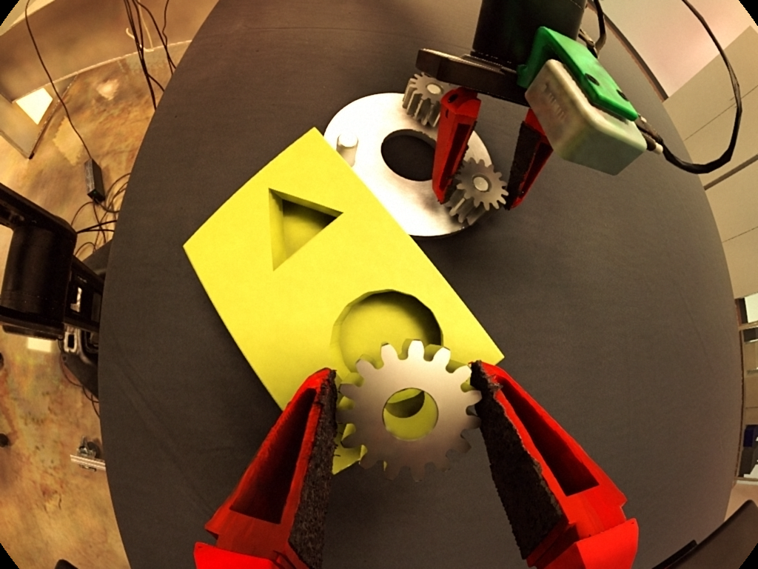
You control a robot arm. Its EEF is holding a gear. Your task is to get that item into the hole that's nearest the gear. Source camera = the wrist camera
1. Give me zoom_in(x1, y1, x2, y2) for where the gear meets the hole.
zoom_in(240, 249, 560, 569)
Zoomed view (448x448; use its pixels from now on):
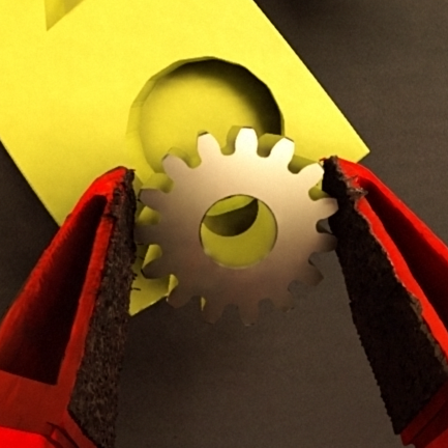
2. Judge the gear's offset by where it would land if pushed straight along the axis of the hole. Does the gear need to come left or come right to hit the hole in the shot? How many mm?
Left, 7 mm
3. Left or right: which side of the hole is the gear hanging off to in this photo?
right
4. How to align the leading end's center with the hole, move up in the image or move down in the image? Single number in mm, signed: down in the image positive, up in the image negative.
-17
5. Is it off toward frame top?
No
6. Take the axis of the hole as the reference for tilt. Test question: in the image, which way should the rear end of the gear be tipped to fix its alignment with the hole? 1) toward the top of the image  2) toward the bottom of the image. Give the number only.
2
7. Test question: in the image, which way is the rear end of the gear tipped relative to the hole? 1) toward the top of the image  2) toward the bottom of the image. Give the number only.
1
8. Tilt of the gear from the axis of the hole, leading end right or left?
Left
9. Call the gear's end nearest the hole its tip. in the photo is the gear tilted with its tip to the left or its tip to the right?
left
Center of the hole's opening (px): (204, 137)
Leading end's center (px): (228, 208)
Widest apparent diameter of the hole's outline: 160 px
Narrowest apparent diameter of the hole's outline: 158 px
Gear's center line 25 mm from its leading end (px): (238, 232)
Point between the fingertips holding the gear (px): (231, 200)
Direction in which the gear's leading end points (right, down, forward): [0.00, 0.16, 0.99]
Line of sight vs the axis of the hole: 9°
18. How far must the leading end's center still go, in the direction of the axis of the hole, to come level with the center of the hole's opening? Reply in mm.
Hard to tell from nearly end-on: roughly 0 to 12 mm. A look from the side would help.
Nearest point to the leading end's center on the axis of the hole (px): (201, 140)
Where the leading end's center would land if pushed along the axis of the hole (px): (230, 201)
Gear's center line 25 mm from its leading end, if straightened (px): (222, 241)
